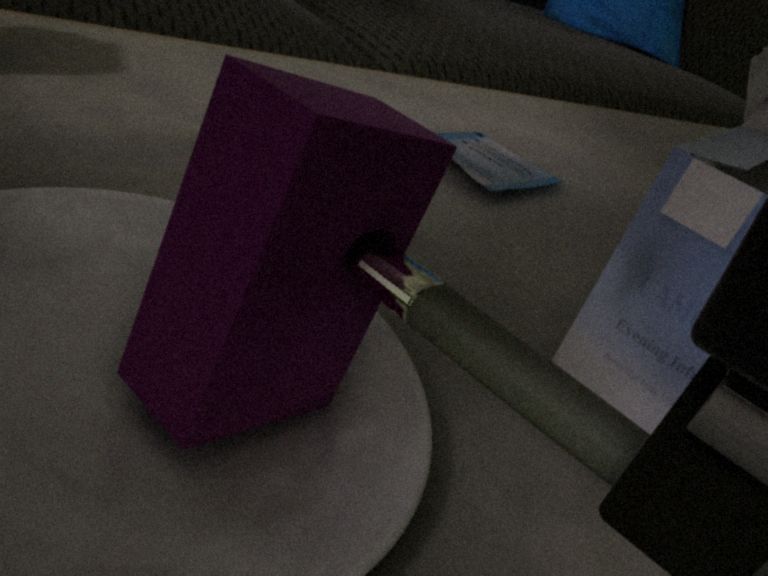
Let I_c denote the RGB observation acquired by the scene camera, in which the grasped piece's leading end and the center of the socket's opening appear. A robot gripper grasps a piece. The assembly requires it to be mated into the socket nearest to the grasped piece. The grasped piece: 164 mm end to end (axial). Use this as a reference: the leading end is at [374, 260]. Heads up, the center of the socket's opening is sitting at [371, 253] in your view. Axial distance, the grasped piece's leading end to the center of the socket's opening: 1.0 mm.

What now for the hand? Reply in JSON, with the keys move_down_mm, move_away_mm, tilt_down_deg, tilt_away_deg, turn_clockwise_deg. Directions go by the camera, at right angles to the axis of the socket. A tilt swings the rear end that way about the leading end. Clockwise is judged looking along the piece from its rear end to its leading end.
{"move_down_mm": -0.9, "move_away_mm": -1.5, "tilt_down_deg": -1, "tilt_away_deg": 0, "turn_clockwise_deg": 0}
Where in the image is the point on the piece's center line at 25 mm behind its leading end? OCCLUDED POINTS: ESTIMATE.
[458, 328]
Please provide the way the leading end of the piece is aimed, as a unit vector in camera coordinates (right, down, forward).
[-0.68, -0.56, 0.46]
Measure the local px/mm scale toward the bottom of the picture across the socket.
4.6
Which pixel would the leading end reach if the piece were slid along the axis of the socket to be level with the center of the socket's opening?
[371, 258]
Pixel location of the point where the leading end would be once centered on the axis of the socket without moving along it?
[374, 255]
